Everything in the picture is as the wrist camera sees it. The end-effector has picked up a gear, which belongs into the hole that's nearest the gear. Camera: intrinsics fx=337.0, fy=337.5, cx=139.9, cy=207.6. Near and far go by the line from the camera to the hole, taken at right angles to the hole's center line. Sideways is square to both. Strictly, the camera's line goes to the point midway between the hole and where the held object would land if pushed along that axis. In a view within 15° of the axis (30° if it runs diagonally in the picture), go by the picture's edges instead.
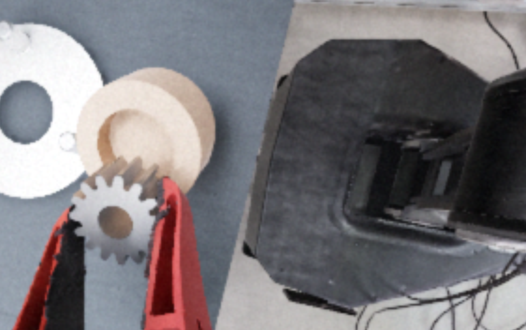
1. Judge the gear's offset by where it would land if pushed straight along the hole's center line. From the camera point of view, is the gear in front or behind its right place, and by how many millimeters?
Behind, 4 mm

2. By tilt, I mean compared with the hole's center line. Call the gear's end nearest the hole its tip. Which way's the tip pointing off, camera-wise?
Away from the camera.

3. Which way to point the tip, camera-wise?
Toward the camera.

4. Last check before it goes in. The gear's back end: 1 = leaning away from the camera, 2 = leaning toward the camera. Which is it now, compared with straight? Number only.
2

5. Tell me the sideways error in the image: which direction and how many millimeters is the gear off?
Right, 16 mm
